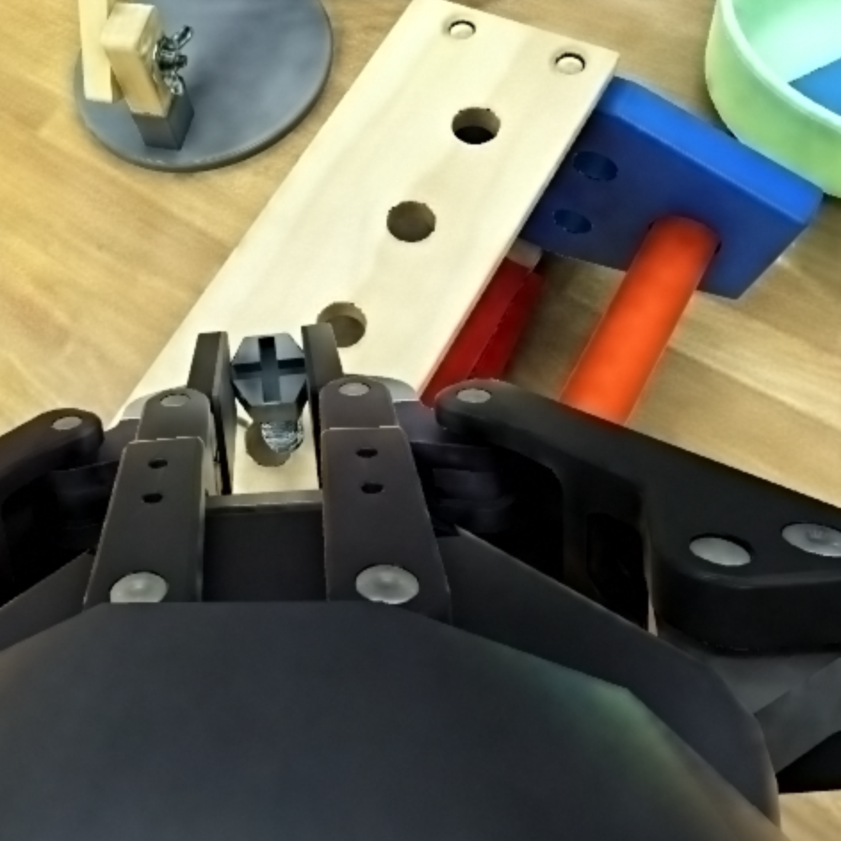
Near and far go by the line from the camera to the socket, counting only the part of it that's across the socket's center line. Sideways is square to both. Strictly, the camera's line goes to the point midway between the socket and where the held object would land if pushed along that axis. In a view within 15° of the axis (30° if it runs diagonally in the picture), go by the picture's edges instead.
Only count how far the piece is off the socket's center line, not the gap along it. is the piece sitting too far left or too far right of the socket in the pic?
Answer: too far right

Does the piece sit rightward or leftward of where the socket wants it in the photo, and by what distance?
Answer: Rightward, 3.7 mm

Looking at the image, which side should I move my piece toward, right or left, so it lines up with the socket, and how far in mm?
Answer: Left, 3.7 mm

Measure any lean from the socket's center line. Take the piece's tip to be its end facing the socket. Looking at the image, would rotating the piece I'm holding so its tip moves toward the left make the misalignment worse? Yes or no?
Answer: Yes

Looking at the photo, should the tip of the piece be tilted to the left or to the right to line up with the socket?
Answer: To the right.

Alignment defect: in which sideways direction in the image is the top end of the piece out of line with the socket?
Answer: Right

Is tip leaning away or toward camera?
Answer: toward

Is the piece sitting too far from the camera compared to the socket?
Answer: No

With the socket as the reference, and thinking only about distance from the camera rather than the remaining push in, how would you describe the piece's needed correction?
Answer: Further from the camera
